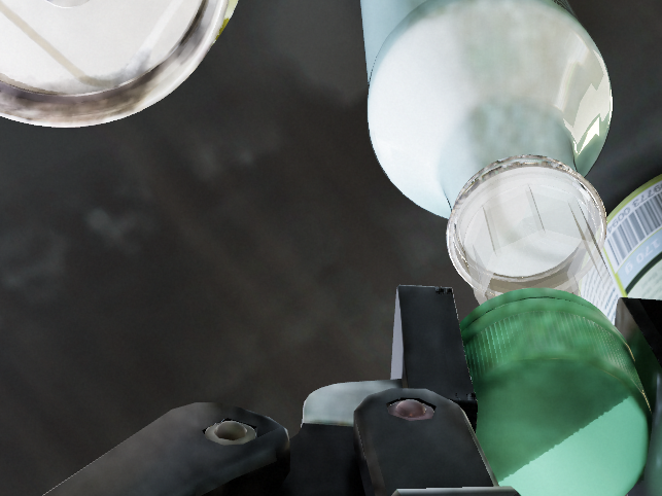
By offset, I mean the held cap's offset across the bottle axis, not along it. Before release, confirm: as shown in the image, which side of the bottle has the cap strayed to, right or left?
Left
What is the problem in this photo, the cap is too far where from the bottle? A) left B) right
A
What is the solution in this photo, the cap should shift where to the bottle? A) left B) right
B
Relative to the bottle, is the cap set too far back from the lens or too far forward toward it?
Too far forward toward the lens, 2.3 mm.
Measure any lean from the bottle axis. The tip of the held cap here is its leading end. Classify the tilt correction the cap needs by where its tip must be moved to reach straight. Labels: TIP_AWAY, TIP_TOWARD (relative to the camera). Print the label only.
TIP_TOWARD
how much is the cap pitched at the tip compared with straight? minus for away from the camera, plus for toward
-7°
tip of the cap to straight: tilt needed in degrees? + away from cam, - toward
-7°
